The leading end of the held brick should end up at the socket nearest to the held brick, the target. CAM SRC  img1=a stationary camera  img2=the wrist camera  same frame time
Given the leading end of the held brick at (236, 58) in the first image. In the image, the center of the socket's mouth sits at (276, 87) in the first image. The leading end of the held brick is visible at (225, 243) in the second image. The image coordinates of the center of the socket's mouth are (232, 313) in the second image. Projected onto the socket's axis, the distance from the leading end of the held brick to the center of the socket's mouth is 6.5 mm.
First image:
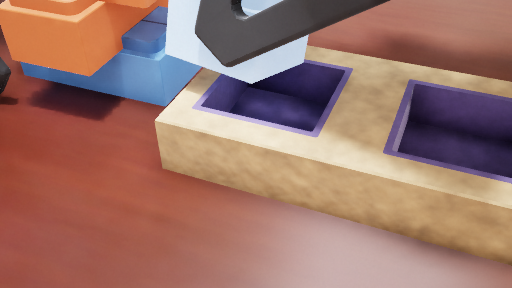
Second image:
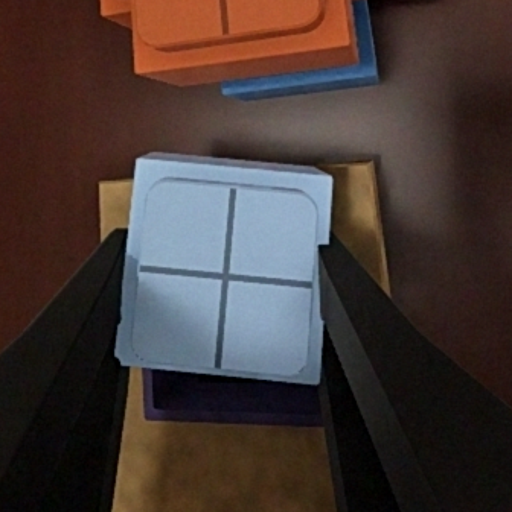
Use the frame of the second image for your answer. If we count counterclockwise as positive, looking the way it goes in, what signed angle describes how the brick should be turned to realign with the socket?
10°
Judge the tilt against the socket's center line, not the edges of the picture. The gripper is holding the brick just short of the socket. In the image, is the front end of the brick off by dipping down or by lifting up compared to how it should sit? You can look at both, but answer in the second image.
up
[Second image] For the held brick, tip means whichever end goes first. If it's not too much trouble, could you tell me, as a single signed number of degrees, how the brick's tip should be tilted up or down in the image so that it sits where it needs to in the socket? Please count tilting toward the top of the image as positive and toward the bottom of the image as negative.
-2°
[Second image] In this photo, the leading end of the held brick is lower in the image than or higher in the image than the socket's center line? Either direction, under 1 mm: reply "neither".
Higher
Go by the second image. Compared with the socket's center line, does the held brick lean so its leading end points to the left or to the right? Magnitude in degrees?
16 degrees left
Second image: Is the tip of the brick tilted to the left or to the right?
The tip is tilted to the left.
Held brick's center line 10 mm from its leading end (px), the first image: (240, 26)
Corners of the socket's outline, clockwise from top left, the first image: (247, 51), (346, 70), (312, 132), (200, 106)
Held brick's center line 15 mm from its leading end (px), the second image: (225, 262)
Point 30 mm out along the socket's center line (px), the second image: (178, 368)
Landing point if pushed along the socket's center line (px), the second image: (234, 238)
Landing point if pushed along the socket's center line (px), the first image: (237, 76)
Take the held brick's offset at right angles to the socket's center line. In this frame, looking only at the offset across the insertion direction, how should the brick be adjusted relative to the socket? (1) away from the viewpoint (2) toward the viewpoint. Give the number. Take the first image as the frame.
2
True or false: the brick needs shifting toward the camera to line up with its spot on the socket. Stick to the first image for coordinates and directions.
True
